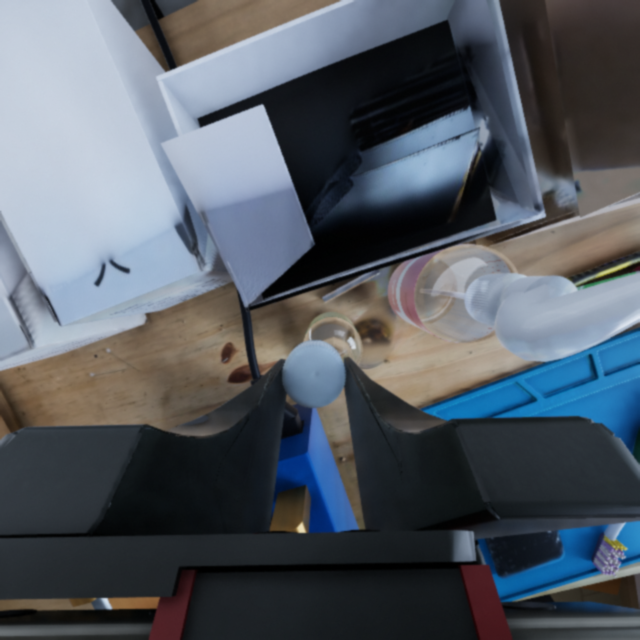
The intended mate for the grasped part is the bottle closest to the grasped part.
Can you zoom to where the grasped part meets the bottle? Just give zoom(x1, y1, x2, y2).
zoom(240, 310, 370, 440)
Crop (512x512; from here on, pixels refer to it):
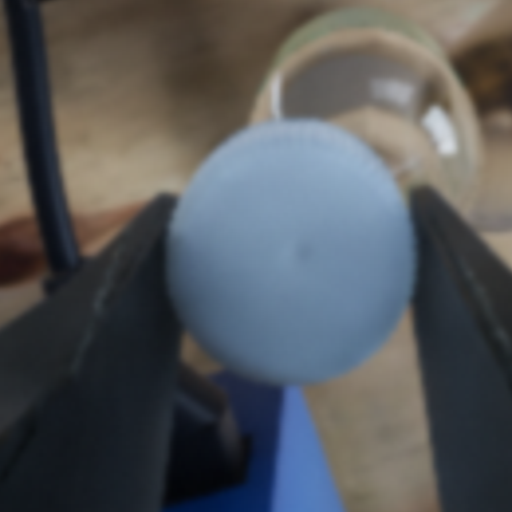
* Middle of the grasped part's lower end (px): (293, 227)
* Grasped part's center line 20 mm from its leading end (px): (290, 258)
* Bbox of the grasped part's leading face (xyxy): [182, 117, 404, 338]
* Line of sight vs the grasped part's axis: 11°
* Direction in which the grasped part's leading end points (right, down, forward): [0.00, -0.02, 1.00]
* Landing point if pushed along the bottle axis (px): (295, 214)

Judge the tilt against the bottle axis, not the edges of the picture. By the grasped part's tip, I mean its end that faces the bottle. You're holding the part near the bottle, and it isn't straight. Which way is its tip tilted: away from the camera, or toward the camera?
away

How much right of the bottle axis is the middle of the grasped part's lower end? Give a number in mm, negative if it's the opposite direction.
-10.8

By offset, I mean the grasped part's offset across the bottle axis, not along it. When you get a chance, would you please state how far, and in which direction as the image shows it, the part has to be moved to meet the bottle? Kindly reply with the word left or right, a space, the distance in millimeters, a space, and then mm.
right 10.8 mm
